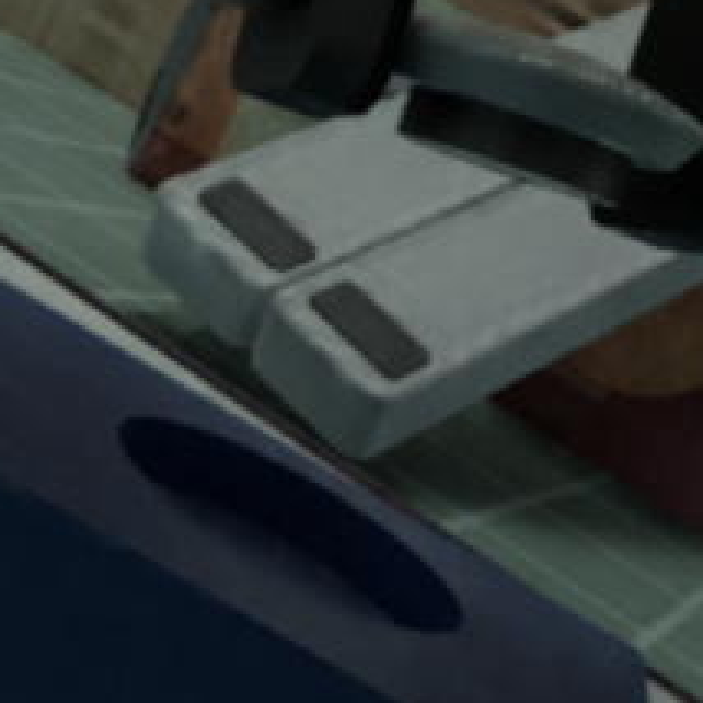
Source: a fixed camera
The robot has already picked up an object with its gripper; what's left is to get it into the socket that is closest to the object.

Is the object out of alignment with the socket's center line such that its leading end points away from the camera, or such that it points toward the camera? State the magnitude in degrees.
6° toward
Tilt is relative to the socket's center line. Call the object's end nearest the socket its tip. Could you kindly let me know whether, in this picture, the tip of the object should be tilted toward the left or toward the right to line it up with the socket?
The tip should be tilted toward the left.
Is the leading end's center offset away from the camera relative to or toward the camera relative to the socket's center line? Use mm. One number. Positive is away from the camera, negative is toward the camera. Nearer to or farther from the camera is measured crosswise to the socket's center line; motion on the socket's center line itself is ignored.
0
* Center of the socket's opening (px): (294,521)
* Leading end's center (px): (506,170)
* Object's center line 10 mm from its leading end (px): (545,51)
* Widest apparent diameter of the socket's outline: 394 px
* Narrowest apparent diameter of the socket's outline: 98 px
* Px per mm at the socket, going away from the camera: 2.9
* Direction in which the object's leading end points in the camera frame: [-0.31, 0.94, 0.15]
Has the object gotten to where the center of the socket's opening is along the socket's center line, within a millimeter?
No
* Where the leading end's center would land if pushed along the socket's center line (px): (299,525)
